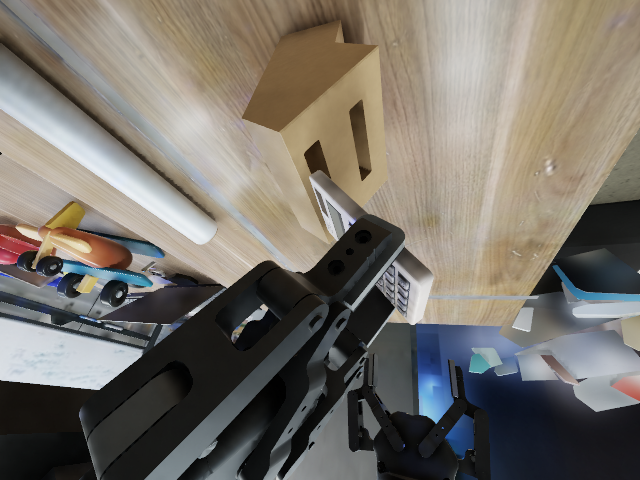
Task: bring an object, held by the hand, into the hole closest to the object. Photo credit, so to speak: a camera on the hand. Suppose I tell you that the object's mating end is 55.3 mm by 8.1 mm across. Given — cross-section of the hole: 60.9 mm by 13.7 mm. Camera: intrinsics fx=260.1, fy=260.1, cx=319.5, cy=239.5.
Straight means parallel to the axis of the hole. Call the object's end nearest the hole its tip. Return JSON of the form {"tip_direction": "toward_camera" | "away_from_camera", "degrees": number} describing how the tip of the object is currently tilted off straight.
{"tip_direction": "away_from_camera", "degrees": 8}
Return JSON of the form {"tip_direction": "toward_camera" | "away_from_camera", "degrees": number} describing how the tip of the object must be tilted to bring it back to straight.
{"tip_direction": "toward_camera", "degrees": 8}
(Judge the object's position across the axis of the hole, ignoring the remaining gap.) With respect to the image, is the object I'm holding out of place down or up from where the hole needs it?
down
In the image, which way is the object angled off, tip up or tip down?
Tip up
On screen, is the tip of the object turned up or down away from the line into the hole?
up
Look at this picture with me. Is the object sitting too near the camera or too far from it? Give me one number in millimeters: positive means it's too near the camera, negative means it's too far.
+2.3 mm
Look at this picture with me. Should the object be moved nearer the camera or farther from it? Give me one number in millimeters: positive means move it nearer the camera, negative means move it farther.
-2.3 mm
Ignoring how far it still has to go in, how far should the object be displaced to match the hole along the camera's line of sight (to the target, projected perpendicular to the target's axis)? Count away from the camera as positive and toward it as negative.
+2.3 mm
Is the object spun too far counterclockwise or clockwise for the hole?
Clockwise
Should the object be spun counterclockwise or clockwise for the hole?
Counterclockwise
